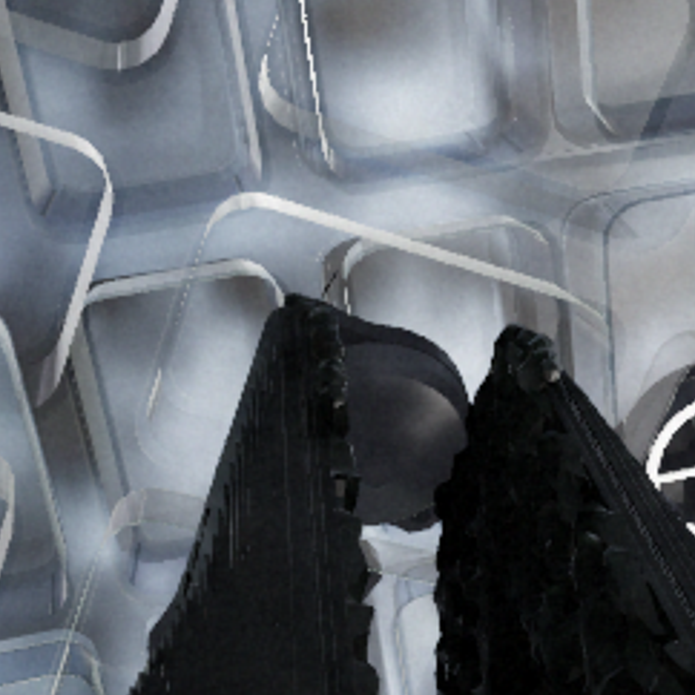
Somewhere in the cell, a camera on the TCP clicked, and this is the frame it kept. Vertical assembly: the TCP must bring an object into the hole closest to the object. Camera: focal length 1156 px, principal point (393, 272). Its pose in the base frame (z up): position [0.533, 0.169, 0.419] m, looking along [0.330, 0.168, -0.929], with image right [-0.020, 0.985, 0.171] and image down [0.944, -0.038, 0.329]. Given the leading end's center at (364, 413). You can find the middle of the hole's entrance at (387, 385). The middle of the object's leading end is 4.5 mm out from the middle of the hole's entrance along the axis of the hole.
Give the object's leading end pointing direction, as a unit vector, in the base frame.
[-0.17, 0.03, -0.98]

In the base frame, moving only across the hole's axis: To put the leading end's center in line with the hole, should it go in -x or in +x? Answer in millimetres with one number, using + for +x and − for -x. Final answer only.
-0.5

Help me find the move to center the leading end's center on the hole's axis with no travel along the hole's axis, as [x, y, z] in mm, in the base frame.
[-0.5, 2.9, 0.0]

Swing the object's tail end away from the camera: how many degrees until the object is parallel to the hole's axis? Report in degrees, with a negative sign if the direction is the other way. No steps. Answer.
-9

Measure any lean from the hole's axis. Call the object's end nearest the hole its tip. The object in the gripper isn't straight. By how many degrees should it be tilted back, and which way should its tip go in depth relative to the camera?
9°, tip away from the camera

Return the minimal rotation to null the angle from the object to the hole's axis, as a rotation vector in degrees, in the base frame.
[-2, -10, 0]

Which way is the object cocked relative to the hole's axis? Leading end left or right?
Right

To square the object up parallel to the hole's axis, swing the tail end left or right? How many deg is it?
Right, 5 degrees

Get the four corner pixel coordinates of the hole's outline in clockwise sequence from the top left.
(216, 191), (634, 319), (531, 550), (129, 454)

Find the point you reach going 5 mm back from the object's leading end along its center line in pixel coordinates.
(370, 447)

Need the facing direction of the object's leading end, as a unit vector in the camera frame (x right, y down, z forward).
[-0.14, -0.49, 0.86]

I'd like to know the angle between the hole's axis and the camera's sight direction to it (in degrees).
27 degrees

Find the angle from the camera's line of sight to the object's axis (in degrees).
37 degrees

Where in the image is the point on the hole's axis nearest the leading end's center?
(395, 406)

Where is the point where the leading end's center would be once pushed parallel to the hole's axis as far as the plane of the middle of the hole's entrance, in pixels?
(357, 392)

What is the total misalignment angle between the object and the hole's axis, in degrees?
10 degrees
